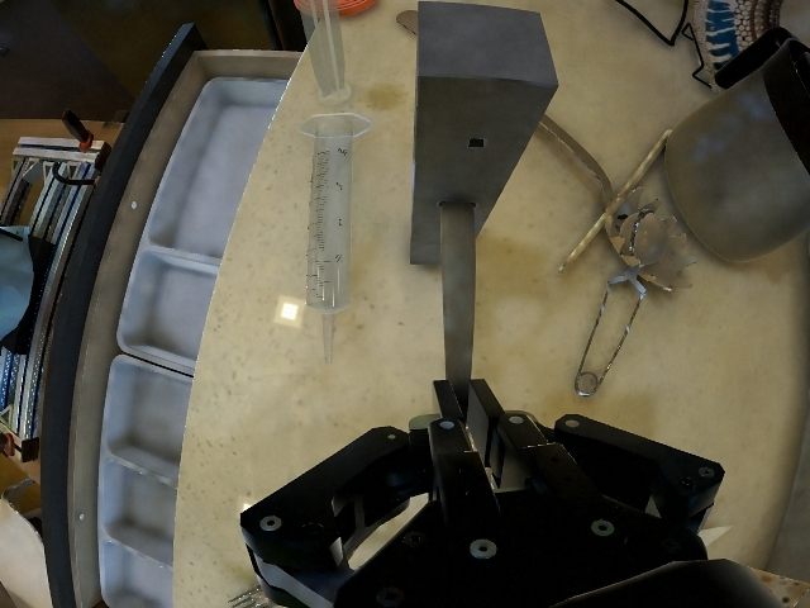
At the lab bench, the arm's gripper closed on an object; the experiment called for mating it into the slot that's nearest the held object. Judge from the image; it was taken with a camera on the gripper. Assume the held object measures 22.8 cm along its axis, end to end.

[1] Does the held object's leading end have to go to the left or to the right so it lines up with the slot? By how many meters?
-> 0.000 m
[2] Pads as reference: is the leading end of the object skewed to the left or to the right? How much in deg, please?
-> 0 degrees
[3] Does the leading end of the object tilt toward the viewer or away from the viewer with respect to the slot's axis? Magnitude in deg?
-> Toward, 9 degrees
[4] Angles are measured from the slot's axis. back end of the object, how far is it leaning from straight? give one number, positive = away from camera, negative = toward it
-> +9°
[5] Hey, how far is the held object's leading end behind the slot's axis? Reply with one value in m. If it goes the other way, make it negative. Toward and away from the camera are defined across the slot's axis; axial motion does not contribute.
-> -0.004
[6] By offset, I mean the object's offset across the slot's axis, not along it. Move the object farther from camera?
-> Yes
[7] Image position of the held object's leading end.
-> (457, 201)
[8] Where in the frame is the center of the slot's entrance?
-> (457, 204)
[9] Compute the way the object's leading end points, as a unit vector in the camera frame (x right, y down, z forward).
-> [0.00, -1.00, -0.01]
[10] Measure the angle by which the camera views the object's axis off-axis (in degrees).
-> 76 degrees
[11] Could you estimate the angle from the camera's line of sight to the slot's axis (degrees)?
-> 67 degrees
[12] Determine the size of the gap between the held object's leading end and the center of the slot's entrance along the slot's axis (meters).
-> 0.000 m
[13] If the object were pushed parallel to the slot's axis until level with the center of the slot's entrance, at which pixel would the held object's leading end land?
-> (457, 201)
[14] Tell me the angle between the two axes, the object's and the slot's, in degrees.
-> 9 degrees
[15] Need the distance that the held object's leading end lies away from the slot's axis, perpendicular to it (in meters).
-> 0.004 m
